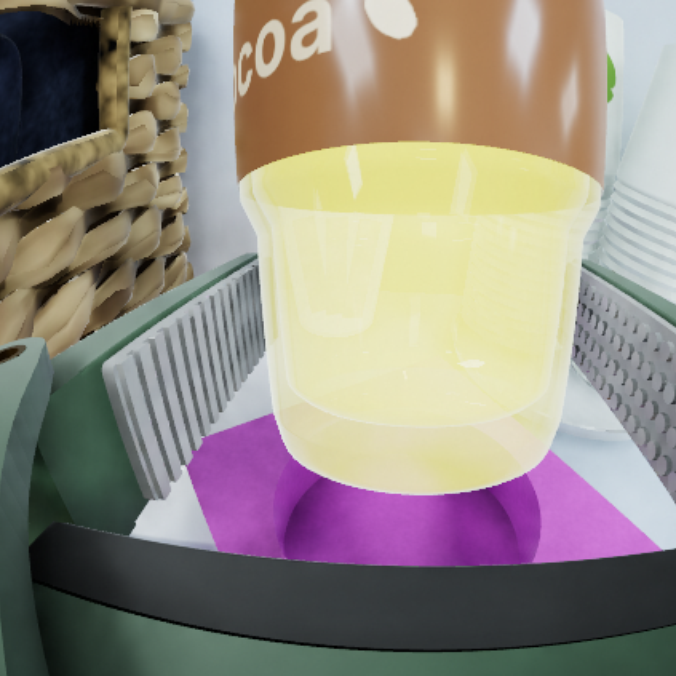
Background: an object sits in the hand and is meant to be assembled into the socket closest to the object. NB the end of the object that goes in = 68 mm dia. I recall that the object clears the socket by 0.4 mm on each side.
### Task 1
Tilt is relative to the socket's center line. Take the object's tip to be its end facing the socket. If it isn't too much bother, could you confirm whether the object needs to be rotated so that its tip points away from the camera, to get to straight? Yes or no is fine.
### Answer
Yes

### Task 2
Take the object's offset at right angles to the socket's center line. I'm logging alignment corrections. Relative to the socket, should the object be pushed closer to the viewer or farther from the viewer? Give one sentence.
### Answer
It should be pushed closer to the viewer.

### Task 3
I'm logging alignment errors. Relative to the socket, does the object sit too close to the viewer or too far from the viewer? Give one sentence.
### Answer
It sits too far from the viewer.

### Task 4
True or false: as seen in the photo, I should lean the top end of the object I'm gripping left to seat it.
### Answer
False

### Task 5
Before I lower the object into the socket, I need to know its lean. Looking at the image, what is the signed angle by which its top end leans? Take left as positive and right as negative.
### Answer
6°

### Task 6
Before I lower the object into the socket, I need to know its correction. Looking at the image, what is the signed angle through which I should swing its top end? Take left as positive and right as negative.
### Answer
-6°
